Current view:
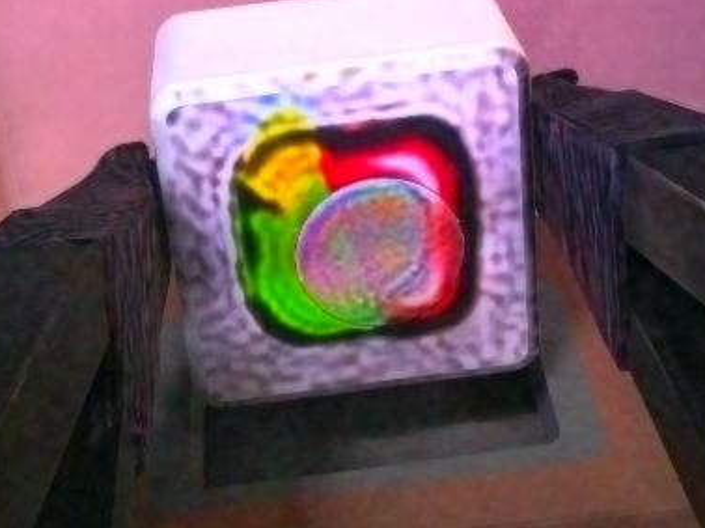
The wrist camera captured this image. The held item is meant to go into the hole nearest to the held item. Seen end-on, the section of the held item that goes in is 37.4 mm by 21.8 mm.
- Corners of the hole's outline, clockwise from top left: (191, 335), (521, 294), (564, 444), (189, 490)

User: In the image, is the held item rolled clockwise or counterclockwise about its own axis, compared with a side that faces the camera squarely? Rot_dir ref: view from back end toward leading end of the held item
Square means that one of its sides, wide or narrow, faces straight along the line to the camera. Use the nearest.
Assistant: Counterclockwise
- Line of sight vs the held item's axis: 57 degrees
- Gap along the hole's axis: 3.4 mm

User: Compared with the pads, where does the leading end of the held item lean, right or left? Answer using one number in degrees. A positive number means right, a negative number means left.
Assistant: -1
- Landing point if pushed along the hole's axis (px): (364, 364)
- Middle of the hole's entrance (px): (366, 386)

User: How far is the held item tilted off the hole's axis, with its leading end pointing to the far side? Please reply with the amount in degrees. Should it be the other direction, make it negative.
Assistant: -10

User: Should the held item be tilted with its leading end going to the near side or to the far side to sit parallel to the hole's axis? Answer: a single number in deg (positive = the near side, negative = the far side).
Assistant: -10
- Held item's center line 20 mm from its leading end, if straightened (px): (345, 200)
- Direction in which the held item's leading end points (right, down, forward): [0.09, 0.93, 0.36]

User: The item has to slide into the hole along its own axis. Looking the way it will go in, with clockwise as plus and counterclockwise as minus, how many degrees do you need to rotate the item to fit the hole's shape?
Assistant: +2°

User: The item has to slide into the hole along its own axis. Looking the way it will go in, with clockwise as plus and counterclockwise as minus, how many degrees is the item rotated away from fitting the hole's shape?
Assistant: -2°

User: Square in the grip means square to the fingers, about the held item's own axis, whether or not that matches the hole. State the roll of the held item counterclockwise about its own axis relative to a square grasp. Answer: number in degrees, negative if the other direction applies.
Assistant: 0

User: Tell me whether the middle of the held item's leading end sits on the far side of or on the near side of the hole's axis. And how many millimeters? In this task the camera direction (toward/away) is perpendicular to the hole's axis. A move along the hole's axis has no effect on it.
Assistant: Far side, 3.5 mm

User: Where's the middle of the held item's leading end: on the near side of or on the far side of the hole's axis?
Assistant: Far side
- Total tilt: 10 degrees
